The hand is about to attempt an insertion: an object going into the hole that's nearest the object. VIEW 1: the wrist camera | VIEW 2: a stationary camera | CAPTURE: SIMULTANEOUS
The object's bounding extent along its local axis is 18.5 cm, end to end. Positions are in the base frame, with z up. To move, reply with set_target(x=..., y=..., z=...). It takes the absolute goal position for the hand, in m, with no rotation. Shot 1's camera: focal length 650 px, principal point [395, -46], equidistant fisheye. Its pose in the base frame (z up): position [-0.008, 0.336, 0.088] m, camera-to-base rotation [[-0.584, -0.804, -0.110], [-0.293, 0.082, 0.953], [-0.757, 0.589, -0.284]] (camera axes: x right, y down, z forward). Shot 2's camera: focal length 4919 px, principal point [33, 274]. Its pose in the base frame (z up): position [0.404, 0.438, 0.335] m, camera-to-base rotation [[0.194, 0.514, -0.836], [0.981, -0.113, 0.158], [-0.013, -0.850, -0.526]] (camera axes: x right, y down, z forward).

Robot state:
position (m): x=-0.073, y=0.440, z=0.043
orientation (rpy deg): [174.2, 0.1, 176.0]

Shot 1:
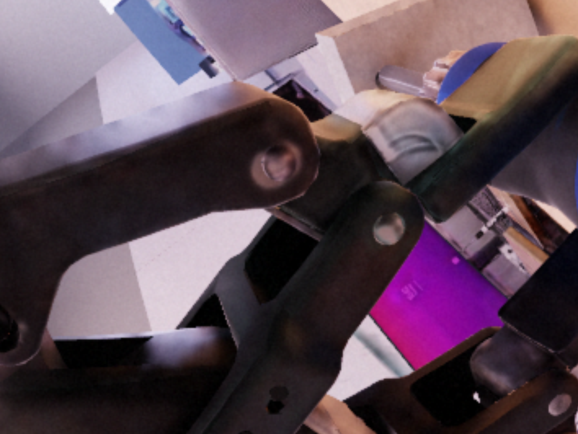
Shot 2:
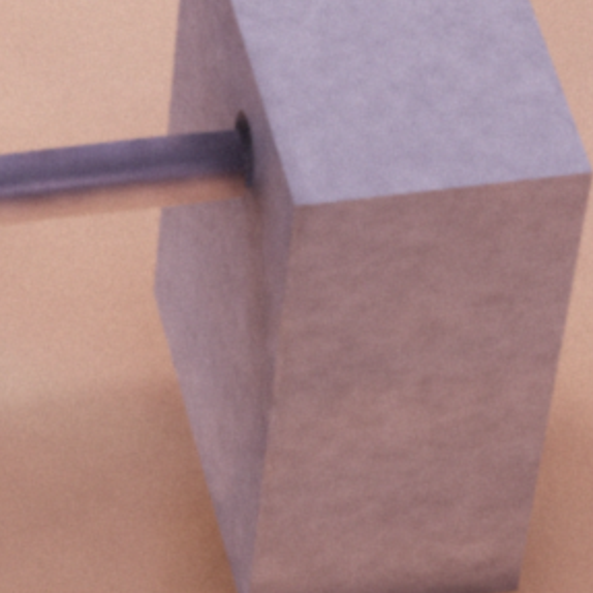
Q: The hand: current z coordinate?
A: 0.043

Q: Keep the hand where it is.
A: set_target(x=-0.073, y=0.440, z=0.043)
